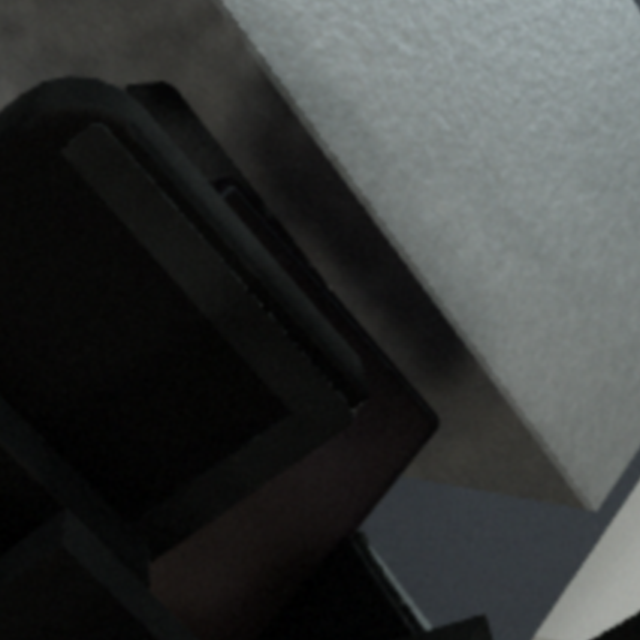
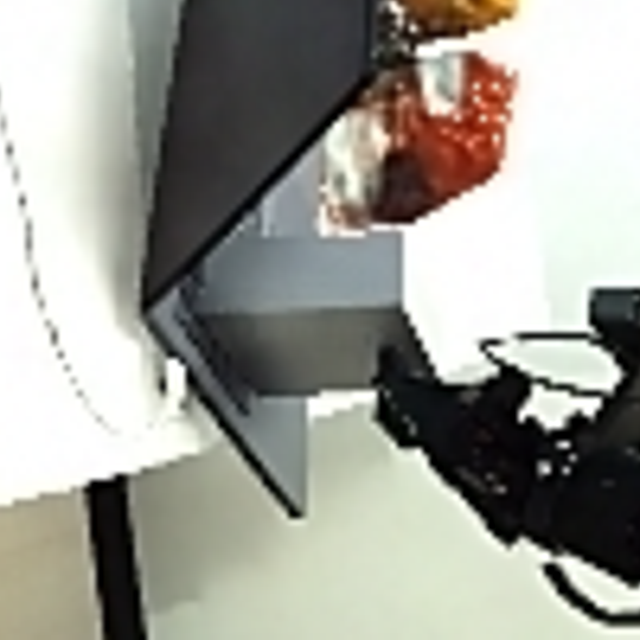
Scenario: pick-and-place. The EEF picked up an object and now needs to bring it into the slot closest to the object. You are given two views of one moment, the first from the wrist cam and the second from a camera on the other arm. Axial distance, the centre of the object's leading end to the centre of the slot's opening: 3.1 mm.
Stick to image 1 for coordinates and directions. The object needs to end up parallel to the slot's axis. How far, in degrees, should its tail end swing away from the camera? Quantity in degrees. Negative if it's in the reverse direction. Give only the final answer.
-3.3
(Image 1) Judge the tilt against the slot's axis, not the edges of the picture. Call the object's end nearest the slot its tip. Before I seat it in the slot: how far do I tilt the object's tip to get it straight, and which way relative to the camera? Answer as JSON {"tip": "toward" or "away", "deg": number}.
{"tip": "away", "deg": 3.3}
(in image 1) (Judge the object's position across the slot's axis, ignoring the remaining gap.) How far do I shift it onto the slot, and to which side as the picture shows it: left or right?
12.0 mm to the left
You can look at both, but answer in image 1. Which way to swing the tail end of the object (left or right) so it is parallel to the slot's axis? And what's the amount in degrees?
Right, 2.0°
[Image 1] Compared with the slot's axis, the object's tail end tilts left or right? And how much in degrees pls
Left, 2.0°
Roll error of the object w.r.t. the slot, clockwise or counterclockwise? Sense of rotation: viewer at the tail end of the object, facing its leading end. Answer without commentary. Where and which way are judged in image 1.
Counterclockwise
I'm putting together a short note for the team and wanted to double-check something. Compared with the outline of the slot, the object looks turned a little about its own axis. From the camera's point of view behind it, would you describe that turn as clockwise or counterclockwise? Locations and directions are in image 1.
Counterclockwise
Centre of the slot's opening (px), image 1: [249, 217]
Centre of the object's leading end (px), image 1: [324, 300]
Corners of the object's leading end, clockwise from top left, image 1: [194, 173], [234, 169], [450, 422], [404, 417]
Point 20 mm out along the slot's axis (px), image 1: [139, 351]
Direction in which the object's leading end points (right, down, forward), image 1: [0.62, -0.73, 0.29]
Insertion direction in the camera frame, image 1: [0.58, -0.74, 0.35]
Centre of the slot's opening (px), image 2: [381, 351]
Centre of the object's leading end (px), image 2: [401, 364]
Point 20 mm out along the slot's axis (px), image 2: [380, 386]
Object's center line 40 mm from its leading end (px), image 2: [396, 435]
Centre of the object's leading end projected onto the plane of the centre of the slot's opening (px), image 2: [401, 359]
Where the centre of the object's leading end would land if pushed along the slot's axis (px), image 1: [340, 279]
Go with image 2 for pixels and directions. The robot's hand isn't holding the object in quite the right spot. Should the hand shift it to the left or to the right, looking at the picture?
It should shift it to the left.
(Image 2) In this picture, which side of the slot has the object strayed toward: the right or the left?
It has strayed toward the right.
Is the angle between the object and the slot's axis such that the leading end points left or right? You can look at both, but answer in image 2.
Right
